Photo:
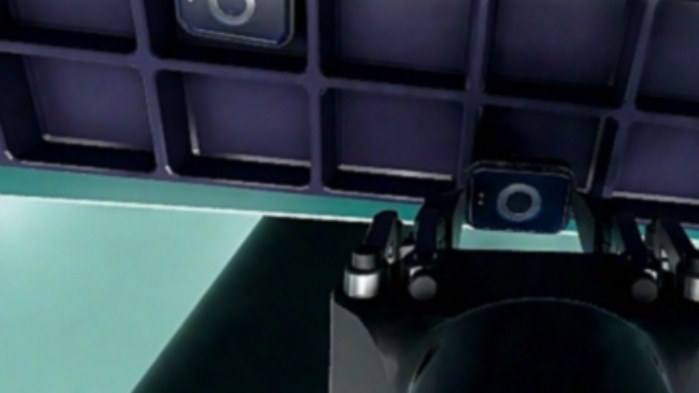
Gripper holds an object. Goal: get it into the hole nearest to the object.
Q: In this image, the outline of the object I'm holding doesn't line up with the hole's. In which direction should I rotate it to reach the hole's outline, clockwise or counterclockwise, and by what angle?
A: Clockwise, 2°.
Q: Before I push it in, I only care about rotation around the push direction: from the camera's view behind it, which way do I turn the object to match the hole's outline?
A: Clockwise
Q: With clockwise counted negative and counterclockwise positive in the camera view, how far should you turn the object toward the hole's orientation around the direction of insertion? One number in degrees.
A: -2°
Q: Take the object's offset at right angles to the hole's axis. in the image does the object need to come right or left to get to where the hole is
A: right
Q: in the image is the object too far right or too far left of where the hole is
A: too far left
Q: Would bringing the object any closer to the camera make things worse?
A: No
